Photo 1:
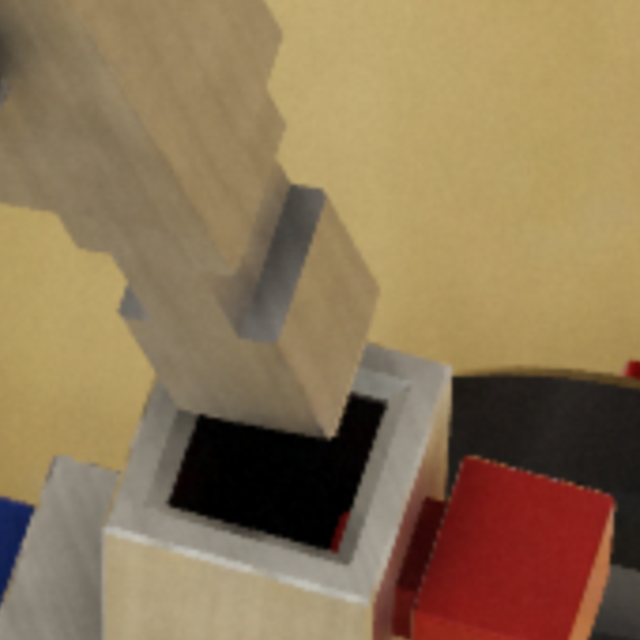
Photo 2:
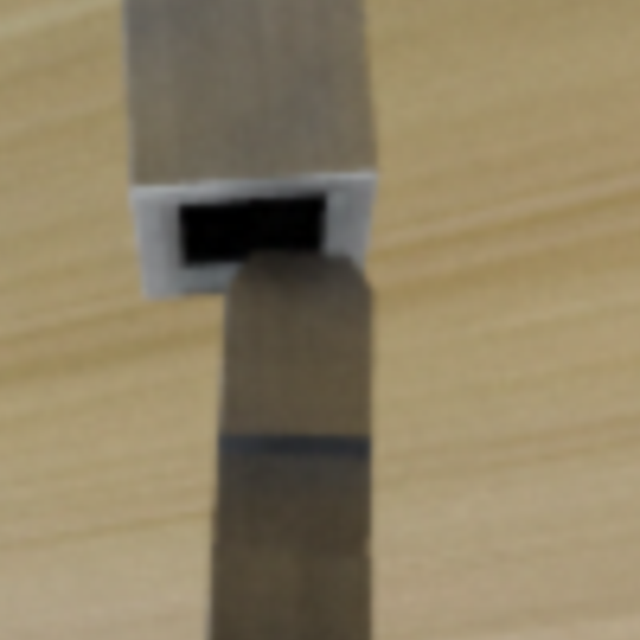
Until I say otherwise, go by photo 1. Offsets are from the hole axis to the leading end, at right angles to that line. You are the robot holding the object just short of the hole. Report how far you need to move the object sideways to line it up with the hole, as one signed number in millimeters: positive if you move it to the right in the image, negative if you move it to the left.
-1 mm

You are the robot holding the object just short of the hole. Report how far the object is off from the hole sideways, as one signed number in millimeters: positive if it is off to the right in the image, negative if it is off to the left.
+1 mm

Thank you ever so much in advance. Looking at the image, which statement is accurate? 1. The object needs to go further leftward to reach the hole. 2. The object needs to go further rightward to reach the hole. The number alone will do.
1

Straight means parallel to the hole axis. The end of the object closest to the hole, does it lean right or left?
It leans right.

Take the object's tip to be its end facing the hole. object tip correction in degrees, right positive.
-16

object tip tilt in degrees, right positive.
16

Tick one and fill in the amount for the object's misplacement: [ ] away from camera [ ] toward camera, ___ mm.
Away from camera, 3 mm

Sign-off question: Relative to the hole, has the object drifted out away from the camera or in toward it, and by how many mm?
Out away from the camera, 3 mm

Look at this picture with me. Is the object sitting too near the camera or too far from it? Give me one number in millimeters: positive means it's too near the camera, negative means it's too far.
-3 mm
